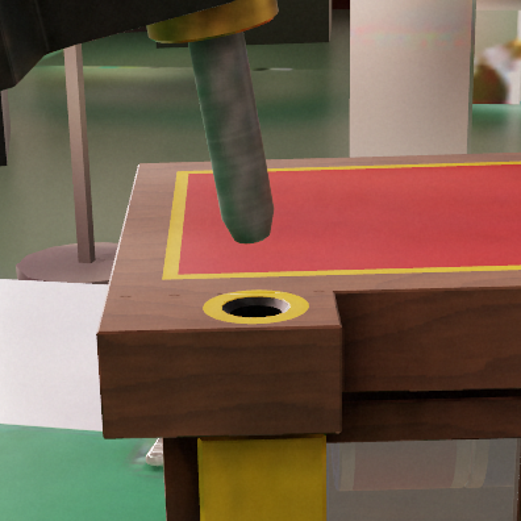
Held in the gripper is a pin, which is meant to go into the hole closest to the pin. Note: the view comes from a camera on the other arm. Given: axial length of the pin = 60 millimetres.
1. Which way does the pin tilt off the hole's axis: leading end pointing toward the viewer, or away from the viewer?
away
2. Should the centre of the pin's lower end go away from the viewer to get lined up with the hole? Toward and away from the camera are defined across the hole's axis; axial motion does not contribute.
yes
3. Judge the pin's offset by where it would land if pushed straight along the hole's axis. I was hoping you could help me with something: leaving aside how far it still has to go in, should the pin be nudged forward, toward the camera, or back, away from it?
back
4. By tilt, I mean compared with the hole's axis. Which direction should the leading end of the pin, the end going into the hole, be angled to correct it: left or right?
left
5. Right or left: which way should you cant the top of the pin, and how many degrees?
Right, 8.7 degrees
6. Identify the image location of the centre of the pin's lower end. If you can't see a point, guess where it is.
(252, 238)
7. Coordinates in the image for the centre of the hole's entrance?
(255, 306)
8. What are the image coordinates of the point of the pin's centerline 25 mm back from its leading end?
(211, 16)
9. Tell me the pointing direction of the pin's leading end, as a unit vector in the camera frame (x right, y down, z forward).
[0.18, 0.89, 0.43]
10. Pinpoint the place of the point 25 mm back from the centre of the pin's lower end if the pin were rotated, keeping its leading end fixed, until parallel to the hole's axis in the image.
(247, 10)
